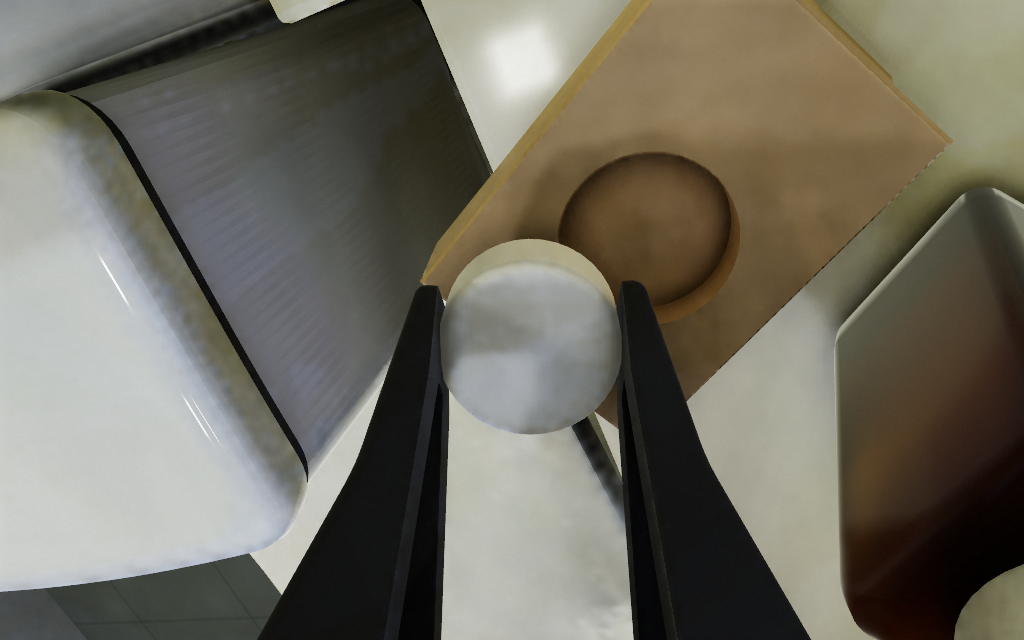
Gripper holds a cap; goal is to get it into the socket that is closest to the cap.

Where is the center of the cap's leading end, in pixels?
x=530, y=323
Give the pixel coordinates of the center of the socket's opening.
x=648, y=242
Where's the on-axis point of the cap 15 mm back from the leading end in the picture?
x=529, y=352
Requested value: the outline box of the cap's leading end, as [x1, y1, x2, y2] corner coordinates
[445, 238, 617, 402]
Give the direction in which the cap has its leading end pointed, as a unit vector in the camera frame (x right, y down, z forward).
[0.04, -0.31, 0.95]
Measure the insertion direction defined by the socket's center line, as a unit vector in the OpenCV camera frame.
[0.05, -0.39, 0.92]
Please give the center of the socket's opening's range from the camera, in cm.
16.1 cm
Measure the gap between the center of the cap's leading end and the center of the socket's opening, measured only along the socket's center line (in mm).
16.5 mm
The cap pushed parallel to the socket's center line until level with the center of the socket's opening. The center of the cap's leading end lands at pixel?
x=533, y=289
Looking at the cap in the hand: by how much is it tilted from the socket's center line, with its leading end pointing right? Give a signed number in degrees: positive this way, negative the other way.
-1
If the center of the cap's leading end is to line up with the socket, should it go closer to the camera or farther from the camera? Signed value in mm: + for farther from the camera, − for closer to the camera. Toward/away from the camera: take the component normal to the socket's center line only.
-7.1
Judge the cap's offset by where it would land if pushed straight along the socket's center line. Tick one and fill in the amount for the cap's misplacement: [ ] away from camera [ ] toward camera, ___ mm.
Away from camera, 7.1 mm
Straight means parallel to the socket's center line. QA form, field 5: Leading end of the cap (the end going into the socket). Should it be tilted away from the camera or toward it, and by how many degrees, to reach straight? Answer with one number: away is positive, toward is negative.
-5°
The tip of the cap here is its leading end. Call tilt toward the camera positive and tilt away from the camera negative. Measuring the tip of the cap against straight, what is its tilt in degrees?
-5°
